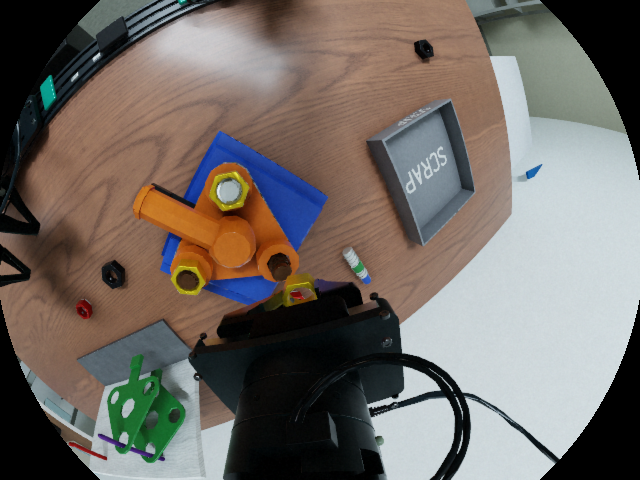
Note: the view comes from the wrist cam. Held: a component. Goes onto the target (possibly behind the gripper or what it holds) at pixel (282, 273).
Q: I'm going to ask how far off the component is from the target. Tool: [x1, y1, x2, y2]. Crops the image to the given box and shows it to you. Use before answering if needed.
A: [270, 250, 370, 350]
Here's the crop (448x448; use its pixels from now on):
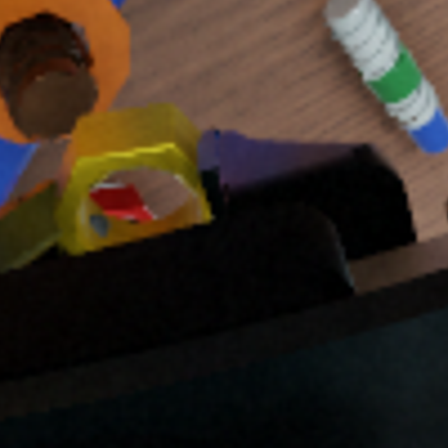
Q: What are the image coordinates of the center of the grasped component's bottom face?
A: (139, 173)
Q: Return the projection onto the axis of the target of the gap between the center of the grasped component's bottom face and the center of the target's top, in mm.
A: 26
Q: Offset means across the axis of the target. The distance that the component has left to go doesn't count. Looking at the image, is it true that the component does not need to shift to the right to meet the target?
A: Yes
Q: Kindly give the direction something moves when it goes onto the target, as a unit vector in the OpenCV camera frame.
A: [-0.36, -0.34, 0.87]
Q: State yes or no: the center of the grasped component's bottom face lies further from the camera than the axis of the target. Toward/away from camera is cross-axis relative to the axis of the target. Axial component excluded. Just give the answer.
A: yes
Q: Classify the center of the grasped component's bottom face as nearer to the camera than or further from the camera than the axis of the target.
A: further
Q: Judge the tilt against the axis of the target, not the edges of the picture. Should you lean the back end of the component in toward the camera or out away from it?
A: away
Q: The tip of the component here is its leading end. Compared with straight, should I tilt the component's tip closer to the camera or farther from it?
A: Closer to the camera.
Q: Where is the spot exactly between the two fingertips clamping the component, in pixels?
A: (144, 189)
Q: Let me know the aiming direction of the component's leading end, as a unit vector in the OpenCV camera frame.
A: [-0.09, -0.34, 0.94]
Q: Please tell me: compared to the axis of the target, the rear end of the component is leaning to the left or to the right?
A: left
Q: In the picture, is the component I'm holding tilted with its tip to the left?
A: No
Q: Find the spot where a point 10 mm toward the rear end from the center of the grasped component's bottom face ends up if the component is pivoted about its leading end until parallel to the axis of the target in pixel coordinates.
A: (155, 202)
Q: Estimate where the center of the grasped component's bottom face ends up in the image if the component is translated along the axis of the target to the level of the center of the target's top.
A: (103, 109)
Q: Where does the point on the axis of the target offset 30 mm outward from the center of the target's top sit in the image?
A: (92, 182)
